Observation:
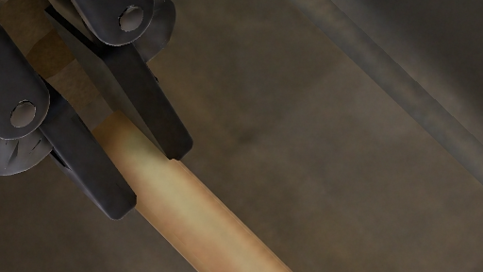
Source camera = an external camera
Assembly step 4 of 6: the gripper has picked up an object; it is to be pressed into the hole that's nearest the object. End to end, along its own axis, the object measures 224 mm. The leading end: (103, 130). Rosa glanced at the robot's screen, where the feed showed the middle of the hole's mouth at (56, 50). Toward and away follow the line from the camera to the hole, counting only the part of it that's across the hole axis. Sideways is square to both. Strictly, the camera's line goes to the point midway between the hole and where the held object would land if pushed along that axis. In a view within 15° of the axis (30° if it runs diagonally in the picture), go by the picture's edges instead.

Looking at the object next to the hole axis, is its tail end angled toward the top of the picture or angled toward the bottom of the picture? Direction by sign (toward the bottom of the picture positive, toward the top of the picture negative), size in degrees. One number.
2

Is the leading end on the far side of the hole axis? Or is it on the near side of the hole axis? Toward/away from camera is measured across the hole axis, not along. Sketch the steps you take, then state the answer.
Leading end at (103, 130), hole at (56, 50)
Gap along the axis ≈ 17.8 mm
Pushed straight in, it lands at (54, 81)
Its miss has a component of 19.9 px to the far side
Scale that way ≈ 2.95 px/mm
Offset = 19.9 / 2.95 = 6.7 mm
Answer: Far side

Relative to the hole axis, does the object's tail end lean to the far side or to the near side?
Far side

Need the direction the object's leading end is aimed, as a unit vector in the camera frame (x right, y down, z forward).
[-0.68, -0.68, 0.27]

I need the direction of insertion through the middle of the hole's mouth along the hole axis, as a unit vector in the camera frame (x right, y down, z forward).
[-0.64, -0.57, 0.51]

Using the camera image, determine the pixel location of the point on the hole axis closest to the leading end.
(107, 99)
